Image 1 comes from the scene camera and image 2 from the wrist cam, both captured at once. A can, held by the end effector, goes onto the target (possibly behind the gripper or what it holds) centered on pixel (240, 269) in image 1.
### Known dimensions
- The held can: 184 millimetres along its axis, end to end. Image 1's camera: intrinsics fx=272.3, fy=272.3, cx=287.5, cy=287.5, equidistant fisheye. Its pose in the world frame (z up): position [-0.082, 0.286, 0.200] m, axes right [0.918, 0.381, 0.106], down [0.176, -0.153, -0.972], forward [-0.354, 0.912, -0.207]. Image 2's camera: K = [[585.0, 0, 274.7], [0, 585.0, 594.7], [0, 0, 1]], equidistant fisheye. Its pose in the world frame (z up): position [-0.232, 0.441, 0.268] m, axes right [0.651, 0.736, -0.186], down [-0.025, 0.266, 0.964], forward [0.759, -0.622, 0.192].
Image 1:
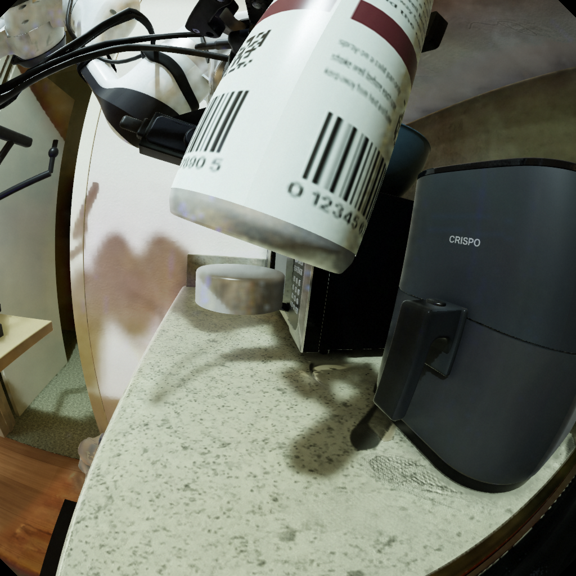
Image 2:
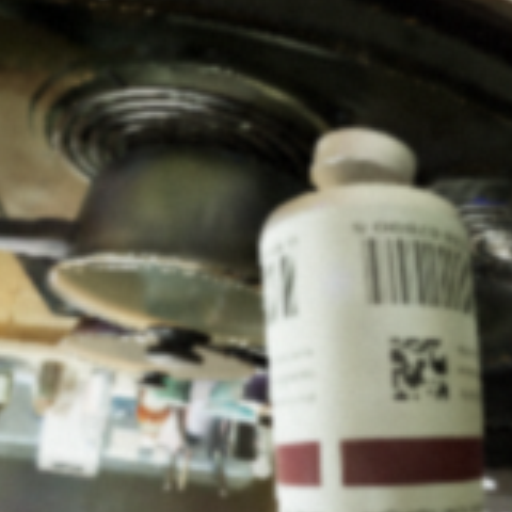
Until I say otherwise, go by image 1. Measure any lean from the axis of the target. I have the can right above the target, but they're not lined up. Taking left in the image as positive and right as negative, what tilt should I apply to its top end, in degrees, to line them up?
15°

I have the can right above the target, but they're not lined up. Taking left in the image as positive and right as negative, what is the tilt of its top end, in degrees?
-15°

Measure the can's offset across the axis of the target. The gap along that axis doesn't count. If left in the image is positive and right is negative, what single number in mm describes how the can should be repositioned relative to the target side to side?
+3.6 mm

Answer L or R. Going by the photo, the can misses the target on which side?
R

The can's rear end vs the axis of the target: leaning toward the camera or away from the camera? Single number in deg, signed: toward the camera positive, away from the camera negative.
-1

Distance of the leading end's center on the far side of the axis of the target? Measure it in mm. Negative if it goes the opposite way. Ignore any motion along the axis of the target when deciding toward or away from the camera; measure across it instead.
-3.5

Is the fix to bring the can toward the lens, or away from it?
Away from the lens, 3.5 mm.
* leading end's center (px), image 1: [255, 242]
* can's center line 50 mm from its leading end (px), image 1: [317, 91]
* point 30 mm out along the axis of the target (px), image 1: [251, 166]
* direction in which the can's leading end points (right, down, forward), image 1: [-0.35, 0.93, 0.14]
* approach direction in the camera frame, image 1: [-0.11, 0.97, 0.21]
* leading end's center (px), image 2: [362, 221]
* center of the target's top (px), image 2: [360, 185]
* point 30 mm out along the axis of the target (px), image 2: [341, 285]
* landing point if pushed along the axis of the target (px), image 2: [366, 194]
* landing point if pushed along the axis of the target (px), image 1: [253, 272]

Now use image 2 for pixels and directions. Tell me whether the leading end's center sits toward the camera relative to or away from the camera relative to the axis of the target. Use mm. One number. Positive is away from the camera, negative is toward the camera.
+4.5
